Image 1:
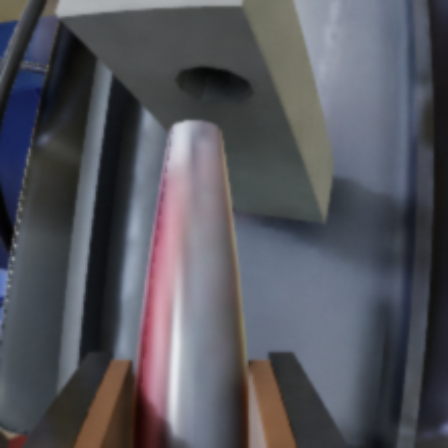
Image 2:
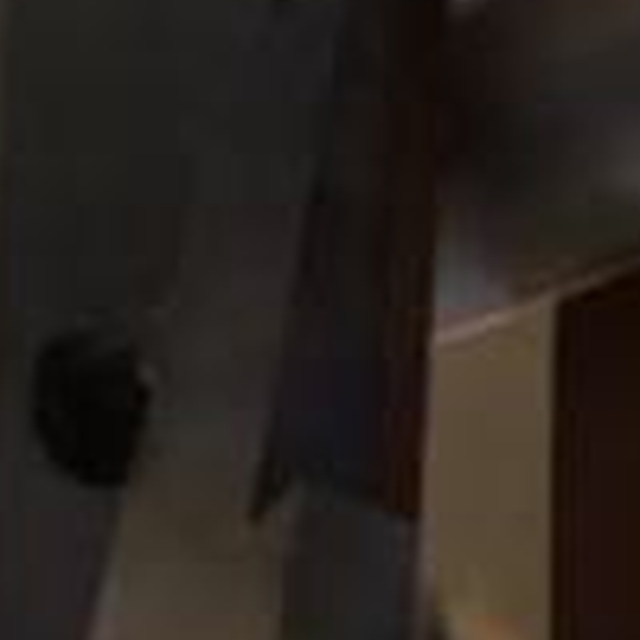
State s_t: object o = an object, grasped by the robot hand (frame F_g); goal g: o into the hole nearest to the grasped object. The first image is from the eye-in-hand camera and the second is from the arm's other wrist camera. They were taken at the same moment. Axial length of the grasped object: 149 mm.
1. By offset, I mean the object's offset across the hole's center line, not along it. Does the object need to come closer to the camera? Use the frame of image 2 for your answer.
Yes.

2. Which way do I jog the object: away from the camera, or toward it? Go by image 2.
toward

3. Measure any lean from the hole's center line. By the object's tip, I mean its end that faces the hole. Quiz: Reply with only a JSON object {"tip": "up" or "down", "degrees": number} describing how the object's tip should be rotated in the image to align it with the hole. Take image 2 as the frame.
{"tip": "up", "degrees": 5}

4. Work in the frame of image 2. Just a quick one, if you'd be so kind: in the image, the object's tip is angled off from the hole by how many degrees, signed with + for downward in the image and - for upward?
+5°

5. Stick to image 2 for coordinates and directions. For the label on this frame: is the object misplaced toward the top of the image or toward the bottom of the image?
Top

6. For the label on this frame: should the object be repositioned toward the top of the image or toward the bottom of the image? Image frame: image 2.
Bottom

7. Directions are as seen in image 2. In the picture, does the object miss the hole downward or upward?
It misses upward in the picture.

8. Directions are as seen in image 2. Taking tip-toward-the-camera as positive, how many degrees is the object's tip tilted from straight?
-9 degrees

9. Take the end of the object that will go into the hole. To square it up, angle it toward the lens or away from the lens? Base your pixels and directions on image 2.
Toward the lens

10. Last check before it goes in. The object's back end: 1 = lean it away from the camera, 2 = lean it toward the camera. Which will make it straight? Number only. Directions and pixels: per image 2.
1
